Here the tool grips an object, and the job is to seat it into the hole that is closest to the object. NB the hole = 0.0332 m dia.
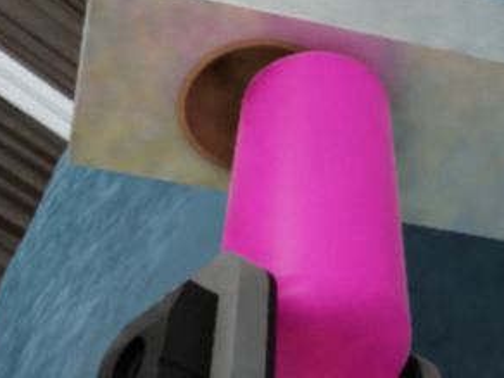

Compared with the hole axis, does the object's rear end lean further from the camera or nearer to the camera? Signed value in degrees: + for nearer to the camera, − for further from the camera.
-4
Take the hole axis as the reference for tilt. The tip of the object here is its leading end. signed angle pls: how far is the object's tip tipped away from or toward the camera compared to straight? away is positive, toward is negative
-4°
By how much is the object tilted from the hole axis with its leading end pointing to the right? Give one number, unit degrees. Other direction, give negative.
1
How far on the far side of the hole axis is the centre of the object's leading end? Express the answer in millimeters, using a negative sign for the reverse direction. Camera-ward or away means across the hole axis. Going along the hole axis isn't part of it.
-1.3
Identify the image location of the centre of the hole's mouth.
[261, 110]
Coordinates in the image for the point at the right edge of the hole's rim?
[338, 110]
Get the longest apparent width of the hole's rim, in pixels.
153 px
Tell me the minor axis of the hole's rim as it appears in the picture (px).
123 px
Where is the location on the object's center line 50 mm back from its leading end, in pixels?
[322, 342]
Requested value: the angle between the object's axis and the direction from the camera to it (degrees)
41°
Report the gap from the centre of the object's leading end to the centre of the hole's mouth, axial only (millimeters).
1.8 mm
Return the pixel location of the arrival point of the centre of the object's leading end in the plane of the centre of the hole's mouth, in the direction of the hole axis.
[315, 105]
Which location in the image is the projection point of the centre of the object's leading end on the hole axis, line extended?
[261, 115]
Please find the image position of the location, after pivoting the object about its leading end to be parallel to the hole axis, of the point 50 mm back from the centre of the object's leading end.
[327, 325]
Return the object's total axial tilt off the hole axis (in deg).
4°
